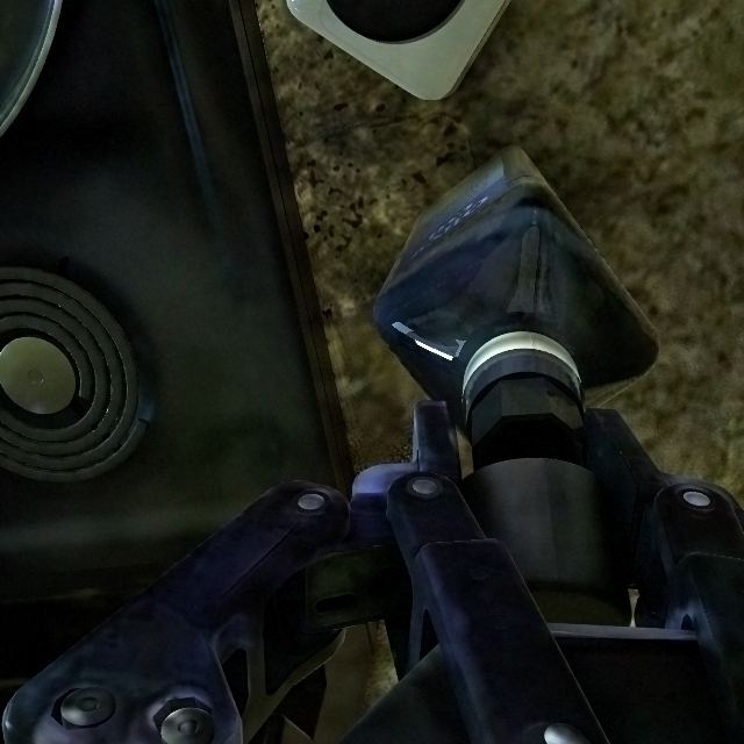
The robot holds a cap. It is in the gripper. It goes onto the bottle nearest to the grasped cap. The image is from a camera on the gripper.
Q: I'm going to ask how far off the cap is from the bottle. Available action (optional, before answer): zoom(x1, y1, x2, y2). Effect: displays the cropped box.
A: zoom(380, 350, 650, 620)
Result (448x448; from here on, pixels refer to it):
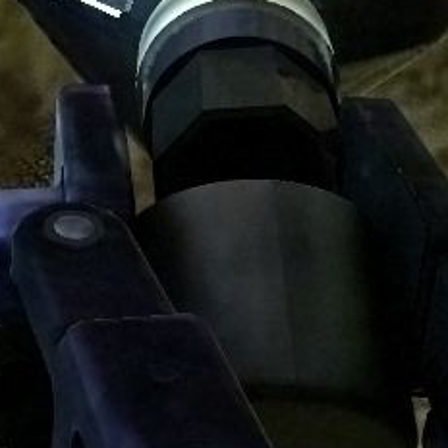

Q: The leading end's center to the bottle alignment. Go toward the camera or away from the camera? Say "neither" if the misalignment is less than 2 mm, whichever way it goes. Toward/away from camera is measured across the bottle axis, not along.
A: neither

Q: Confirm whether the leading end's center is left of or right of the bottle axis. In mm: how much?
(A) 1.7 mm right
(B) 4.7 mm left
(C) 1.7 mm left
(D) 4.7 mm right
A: C

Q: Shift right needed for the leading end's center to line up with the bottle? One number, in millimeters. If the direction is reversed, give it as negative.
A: +1.7

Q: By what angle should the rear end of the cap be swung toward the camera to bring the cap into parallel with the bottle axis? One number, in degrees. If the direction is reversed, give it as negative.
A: +27

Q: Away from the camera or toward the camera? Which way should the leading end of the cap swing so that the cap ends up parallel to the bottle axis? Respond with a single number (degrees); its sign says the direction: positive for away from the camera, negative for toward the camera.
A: +27

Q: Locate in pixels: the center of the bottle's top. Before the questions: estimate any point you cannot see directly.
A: (249, 193)

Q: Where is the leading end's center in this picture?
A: (244, 258)

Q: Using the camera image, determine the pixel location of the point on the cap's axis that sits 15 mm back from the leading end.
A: (256, 371)

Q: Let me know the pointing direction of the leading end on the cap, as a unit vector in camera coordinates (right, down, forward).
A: [0.05, -0.73, 0.68]

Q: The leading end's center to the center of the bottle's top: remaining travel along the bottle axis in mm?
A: 15.6 mm

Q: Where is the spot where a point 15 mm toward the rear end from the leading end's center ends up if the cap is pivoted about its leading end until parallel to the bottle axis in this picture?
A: (252, 327)

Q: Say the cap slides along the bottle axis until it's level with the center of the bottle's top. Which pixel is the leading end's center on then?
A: (237, 198)

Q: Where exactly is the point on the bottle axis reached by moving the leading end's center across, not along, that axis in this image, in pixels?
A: (258, 253)
